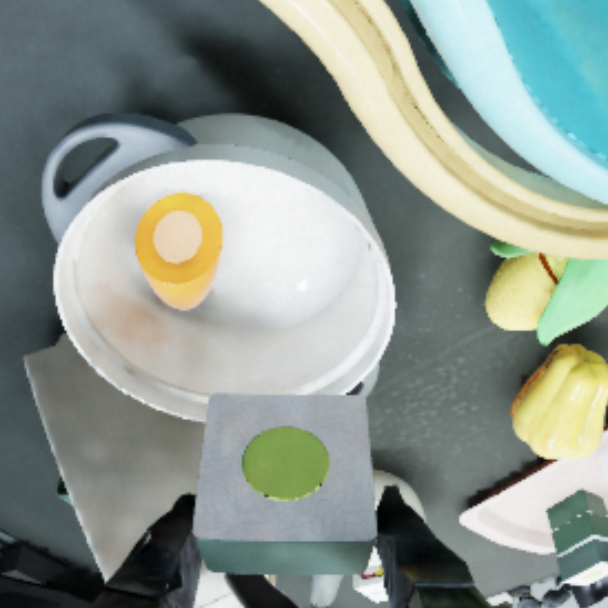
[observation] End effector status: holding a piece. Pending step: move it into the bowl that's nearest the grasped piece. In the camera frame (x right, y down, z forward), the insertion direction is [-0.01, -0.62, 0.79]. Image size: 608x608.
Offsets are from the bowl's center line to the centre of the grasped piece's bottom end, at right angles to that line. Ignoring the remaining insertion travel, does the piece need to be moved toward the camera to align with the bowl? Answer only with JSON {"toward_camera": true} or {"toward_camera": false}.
{"toward_camera": false}

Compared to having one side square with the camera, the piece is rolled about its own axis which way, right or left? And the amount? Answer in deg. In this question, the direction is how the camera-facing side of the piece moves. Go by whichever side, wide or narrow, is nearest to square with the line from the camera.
left, 1°
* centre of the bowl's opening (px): (220, 318)
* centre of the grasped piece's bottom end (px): (287, 419)
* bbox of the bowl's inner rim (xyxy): [58, 165, 390, 421]
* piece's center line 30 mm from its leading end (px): (285, 530)
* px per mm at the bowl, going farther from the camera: 2.2
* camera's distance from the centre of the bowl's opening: 18.6 cm
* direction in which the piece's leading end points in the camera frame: [-0.01, -0.65, 0.76]
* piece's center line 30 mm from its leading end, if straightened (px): (285, 528)
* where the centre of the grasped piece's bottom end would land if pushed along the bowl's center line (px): (291, 286)
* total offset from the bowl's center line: 27.4 mm
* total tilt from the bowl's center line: 2°
